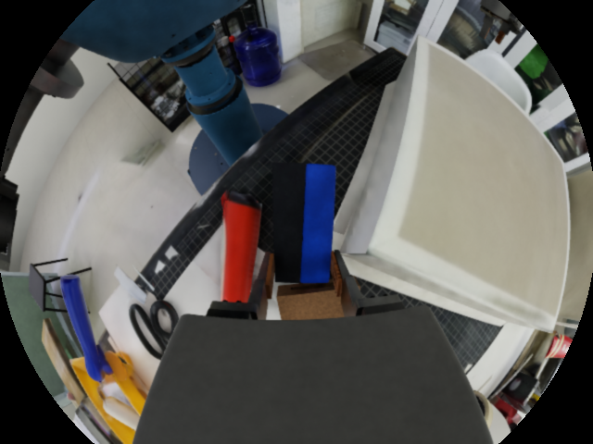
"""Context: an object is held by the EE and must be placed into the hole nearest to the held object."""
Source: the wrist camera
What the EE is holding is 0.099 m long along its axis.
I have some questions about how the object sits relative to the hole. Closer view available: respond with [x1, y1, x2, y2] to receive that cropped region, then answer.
[170, 100, 380, 310]
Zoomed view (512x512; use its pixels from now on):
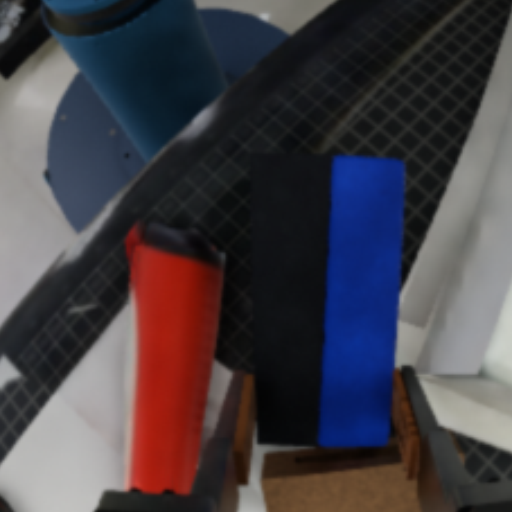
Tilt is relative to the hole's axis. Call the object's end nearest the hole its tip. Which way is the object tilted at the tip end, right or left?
Left
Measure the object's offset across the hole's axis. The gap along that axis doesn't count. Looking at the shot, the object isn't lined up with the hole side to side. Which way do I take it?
Right
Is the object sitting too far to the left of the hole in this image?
Yes
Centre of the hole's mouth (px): [361, 454]
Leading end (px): [321, 445]
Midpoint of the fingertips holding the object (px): [323, 388]
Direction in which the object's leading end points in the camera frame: [-0.03, 0.97, 0.23]
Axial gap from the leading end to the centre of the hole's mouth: 4.7 mm
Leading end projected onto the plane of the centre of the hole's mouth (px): [322, 457]
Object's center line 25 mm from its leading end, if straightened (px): [312, 381]
